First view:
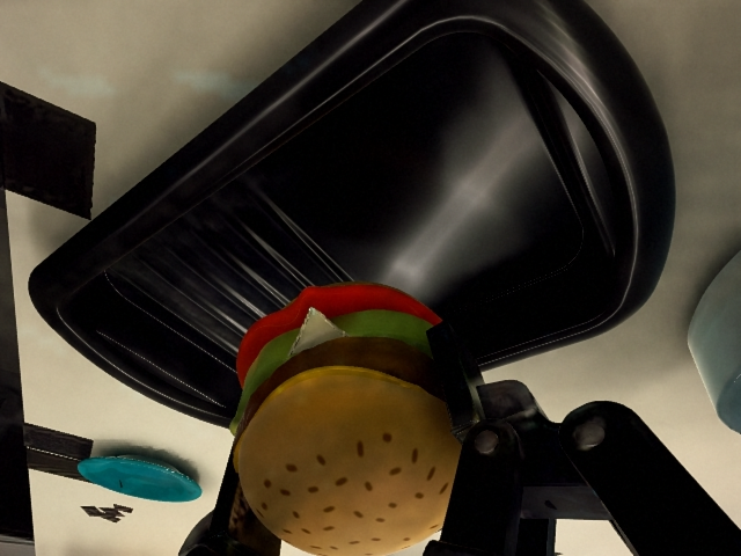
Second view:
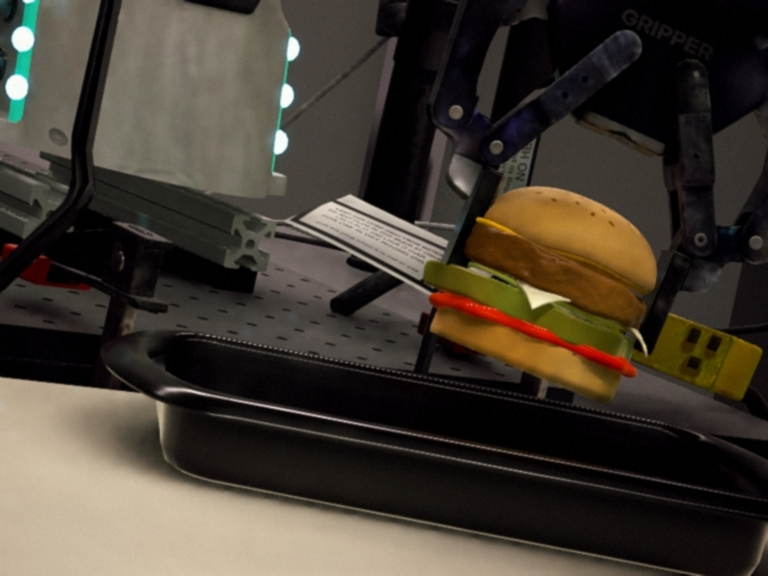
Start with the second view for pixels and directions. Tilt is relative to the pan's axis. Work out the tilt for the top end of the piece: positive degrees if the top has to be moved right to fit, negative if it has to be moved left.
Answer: -10°

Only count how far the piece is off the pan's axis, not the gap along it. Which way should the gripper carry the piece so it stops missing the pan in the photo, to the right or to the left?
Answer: It should carry it to the left.

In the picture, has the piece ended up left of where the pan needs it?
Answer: No

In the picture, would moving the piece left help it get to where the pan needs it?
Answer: Yes

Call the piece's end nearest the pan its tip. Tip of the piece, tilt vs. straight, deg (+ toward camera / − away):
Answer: 7°

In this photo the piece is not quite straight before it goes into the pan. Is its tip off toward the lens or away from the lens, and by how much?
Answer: Toward the lens, 7°

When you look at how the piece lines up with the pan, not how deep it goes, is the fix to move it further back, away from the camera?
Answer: Yes

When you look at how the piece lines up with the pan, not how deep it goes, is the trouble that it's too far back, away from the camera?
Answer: No
